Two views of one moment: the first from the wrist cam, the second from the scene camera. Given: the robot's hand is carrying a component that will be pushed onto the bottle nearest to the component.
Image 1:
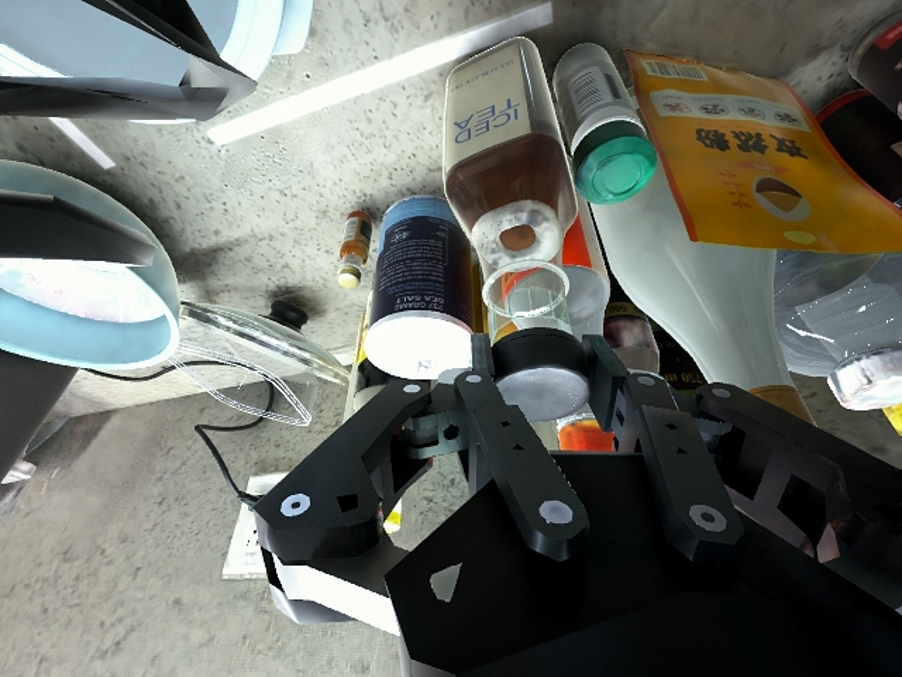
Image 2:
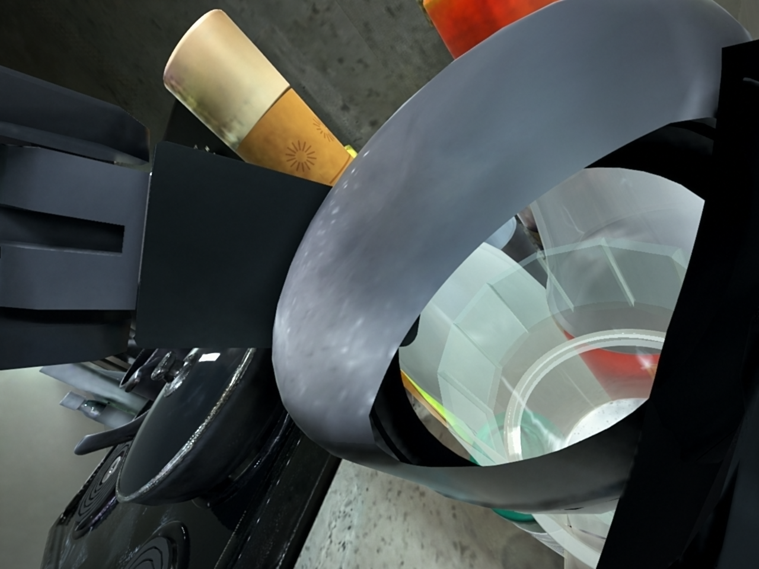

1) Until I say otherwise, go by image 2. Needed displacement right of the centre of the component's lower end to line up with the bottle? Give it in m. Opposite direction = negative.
0.0004
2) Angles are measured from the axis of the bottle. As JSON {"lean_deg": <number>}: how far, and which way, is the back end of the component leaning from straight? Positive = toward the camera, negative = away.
{"lean_deg": 5}
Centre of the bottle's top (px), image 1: (530, 340)
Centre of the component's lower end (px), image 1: (534, 360)
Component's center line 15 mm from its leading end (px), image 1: (538, 390)
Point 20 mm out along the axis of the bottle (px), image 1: (536, 382)
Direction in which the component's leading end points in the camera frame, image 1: [0.03, -0.73, 0.68]
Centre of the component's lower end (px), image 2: (514, 297)
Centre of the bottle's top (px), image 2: (555, 344)
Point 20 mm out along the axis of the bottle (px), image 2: (470, 234)
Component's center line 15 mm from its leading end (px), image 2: (426, 216)
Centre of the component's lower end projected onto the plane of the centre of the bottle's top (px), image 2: (552, 344)
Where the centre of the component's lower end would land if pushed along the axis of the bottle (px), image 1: (531, 340)
